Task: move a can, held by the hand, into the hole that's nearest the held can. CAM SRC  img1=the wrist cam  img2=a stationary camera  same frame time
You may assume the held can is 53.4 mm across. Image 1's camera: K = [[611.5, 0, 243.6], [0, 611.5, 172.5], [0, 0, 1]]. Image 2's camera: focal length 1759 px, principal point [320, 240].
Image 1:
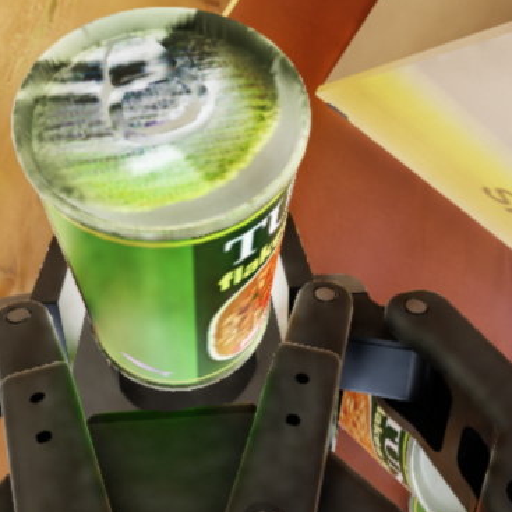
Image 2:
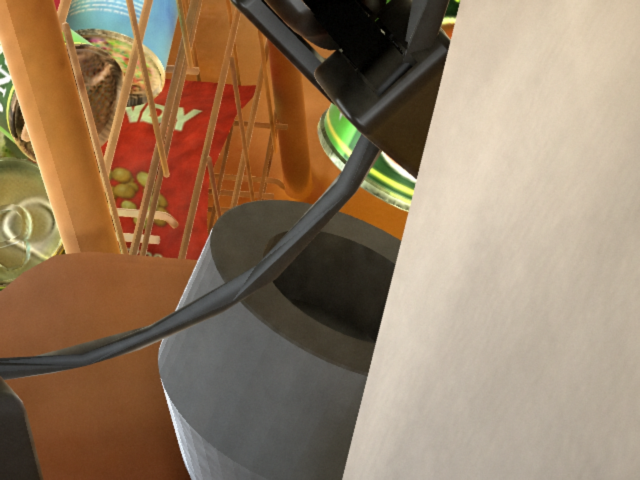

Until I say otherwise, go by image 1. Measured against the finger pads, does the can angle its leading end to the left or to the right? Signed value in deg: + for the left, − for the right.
+1
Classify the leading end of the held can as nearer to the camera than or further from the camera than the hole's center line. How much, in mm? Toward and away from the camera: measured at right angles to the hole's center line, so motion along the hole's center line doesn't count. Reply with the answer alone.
Nearer, 3 mm
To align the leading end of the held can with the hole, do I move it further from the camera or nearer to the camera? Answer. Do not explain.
Further
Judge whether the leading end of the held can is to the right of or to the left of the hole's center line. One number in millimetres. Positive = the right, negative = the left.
0
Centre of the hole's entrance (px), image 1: [184, 341]
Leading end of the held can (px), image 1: [180, 299]
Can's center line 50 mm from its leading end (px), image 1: [173, 212]
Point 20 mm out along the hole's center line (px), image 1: [181, 321]
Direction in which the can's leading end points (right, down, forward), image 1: [-0.05, 0.57, 0.82]
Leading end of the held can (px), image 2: [404, 164]
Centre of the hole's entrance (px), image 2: [348, 285]
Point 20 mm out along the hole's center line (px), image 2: [376, 231]
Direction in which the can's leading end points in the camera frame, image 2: [-0.39, 0.78, 0.48]
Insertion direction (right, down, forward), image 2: [-0.39, 0.80, 0.47]
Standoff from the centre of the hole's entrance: 44 mm
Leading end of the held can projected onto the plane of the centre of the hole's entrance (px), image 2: [342, 286]
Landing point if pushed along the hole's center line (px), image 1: [187, 348]
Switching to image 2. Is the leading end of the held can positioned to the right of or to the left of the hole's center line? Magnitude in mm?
Left, 1 mm
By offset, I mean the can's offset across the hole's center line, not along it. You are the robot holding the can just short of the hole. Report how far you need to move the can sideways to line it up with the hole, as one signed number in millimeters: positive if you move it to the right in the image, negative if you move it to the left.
+1 mm
